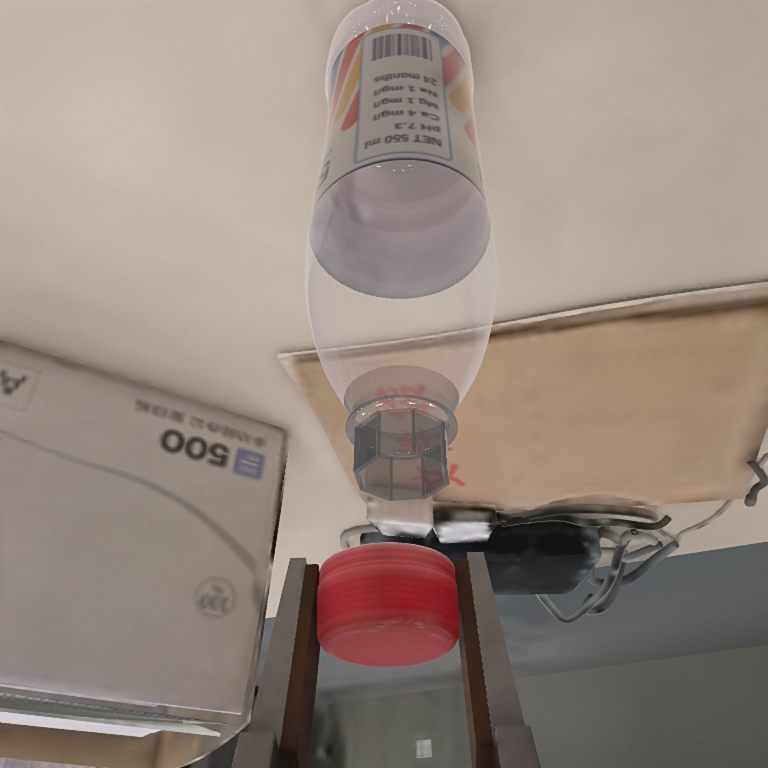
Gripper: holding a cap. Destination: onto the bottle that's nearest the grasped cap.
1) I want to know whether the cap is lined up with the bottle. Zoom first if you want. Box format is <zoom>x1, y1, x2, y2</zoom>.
<zoom>170, 370, 560, 760</zoom>
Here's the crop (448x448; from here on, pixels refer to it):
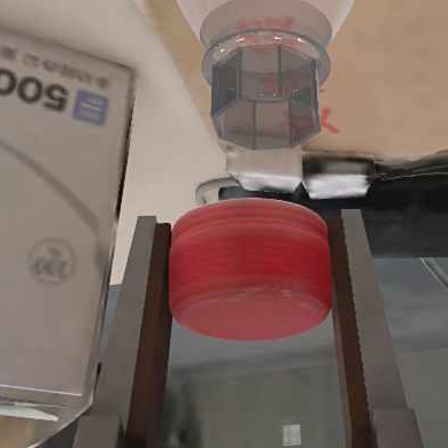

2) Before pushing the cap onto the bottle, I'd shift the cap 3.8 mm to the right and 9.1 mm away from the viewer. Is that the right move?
Yes. It's already straight, so go ahead.

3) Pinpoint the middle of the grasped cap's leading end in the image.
(249, 230)

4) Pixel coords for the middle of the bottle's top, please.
(266, 123)

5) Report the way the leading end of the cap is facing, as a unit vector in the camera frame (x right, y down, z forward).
[-0.01, -0.79, 0.61]

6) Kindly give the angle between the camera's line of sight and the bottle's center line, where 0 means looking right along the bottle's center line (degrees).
60 deg

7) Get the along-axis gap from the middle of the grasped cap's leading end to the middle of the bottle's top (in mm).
30.3 mm

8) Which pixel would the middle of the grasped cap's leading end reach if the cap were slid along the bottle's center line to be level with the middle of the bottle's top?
(250, 103)

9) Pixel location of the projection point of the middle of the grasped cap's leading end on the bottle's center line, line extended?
(267, 247)
